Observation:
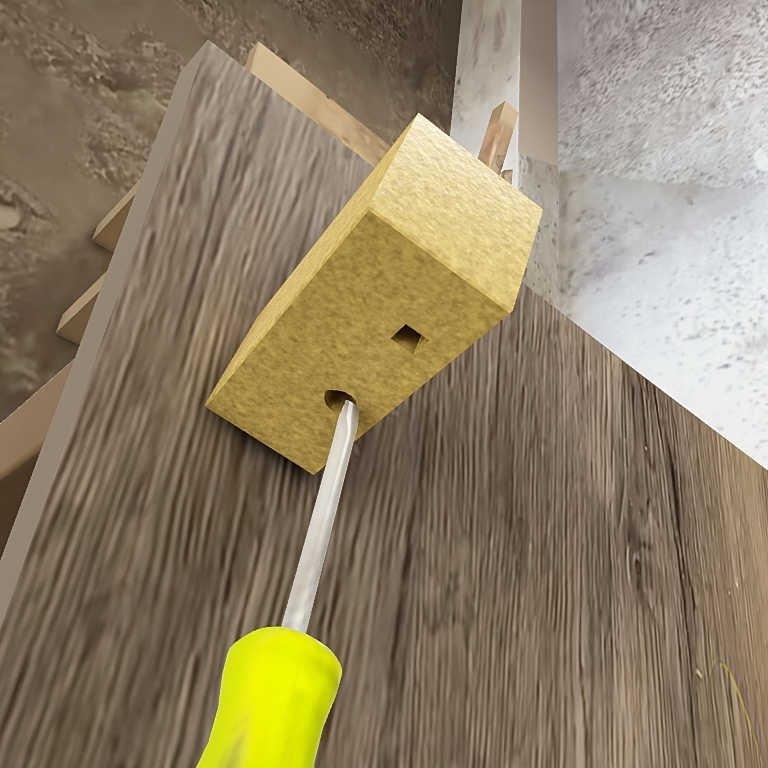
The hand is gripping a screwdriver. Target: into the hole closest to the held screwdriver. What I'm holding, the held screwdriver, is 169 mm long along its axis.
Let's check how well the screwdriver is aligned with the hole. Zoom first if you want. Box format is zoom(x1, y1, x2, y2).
zoom(300, 370, 420, 490)
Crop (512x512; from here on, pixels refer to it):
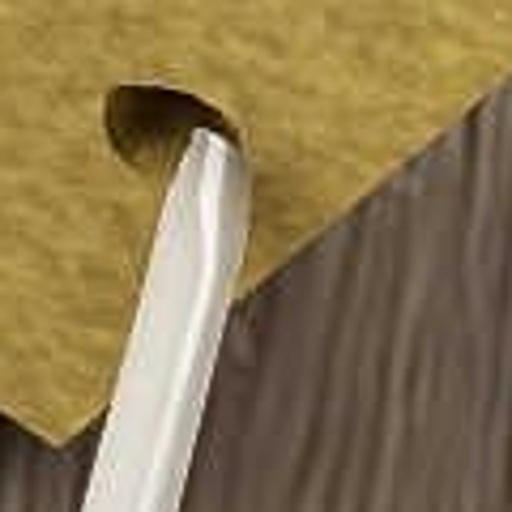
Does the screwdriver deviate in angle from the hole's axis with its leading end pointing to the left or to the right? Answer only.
Left
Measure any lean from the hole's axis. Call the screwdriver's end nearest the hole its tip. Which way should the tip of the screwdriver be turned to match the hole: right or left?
Right
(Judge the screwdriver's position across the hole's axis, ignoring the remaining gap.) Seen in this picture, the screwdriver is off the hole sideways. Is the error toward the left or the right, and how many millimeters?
Toward the right, 3.1 mm
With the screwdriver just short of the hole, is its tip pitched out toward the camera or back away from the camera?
Back away from the camera
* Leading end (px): (225, 149)
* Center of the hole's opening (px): (173, 139)
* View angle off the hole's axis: 52°
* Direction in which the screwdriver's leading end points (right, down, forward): [0.14, -0.62, 0.77]
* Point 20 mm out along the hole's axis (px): (61, 386)
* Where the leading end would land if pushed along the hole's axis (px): (228, 140)
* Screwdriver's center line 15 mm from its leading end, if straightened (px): (143, 333)
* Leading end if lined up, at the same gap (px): (169, 148)
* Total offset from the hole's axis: 3.8 mm
